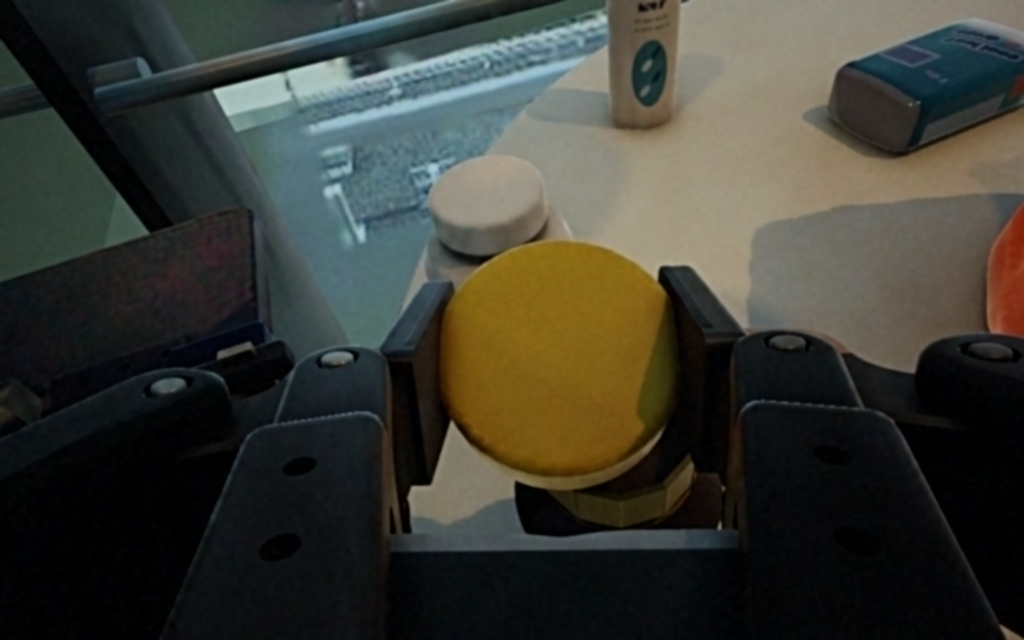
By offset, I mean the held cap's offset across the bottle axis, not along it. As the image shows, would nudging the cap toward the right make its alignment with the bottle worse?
No
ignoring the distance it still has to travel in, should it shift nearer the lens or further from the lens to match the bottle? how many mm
further from the lens, 3 mm
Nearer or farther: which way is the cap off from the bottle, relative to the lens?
Nearer
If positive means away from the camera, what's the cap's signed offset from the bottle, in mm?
-3 mm
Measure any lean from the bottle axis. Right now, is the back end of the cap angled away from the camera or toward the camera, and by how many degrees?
Toward the camera, 17 degrees
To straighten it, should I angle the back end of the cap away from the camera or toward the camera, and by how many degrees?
Away from the camera, 17 degrees
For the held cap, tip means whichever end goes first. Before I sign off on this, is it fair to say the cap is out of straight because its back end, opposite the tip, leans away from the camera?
No
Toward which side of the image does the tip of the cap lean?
Left
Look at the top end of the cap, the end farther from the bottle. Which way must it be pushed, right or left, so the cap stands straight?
Left
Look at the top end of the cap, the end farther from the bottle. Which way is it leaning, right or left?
Right
